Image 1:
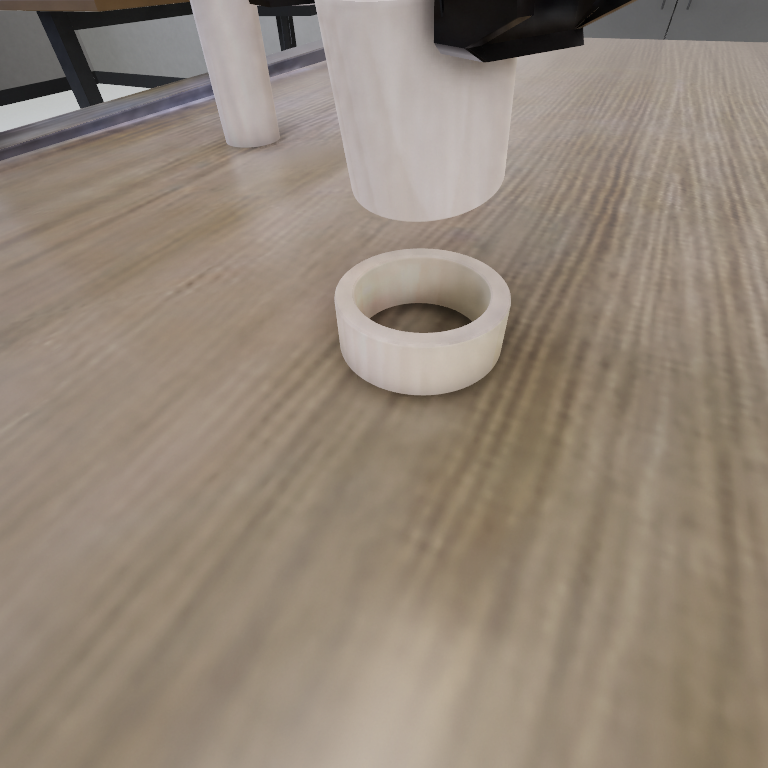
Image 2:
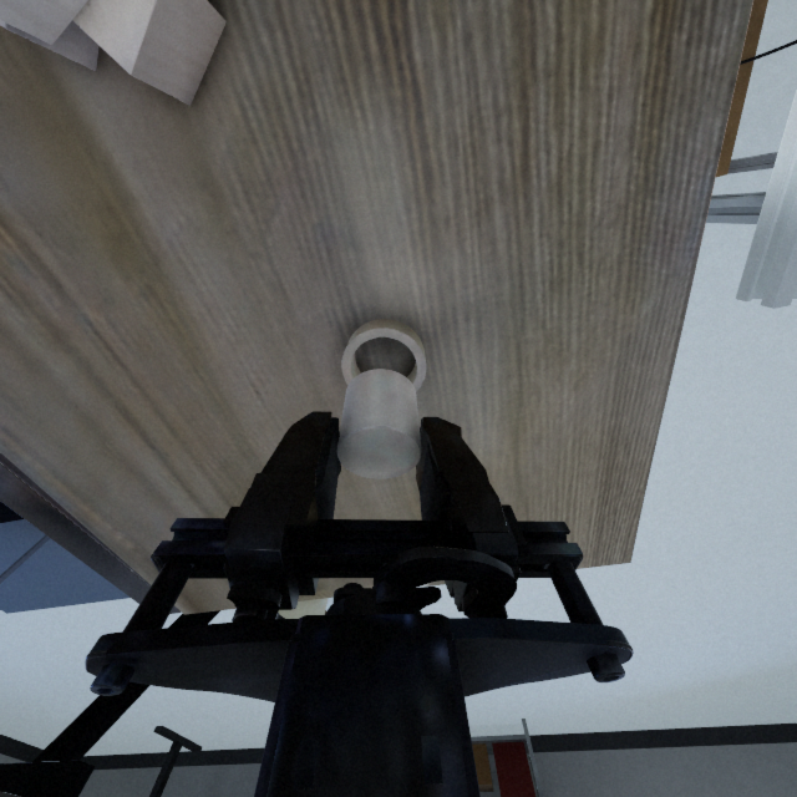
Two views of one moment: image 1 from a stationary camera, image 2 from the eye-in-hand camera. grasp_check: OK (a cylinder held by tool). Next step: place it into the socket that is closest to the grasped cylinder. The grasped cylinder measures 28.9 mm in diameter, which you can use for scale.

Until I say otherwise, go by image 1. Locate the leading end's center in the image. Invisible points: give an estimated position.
[426, 176]
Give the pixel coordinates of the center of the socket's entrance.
[421, 289]
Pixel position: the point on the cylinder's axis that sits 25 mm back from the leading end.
[418, 8]
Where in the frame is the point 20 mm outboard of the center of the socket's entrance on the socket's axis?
[425, 203]
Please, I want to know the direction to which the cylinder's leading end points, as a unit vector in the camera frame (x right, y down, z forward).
[0.12, 0.57, 0.82]
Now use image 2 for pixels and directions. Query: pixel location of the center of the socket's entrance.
[383, 369]
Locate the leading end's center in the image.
[381, 396]
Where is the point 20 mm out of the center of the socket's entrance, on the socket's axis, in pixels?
[381, 389]
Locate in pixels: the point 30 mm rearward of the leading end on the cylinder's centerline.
[379, 455]
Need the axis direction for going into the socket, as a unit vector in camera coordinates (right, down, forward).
[0.02, -0.51, 0.86]
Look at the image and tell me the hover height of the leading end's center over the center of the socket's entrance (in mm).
25.3 mm
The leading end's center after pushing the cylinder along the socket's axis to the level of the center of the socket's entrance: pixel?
[384, 370]
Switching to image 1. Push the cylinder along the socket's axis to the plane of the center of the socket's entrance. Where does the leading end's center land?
[421, 290]
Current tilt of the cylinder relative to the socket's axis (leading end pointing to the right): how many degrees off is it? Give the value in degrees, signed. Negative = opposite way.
5
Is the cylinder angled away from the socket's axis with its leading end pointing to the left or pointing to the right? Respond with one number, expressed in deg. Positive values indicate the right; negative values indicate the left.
5
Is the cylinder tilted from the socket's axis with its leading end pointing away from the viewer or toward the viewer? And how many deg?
away, 11°
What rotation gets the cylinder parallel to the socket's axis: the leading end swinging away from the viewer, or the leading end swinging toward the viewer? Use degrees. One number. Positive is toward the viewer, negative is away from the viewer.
11
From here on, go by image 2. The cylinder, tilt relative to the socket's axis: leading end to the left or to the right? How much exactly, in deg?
left, 4°
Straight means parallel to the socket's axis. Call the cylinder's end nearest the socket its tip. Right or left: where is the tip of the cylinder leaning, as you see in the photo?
left
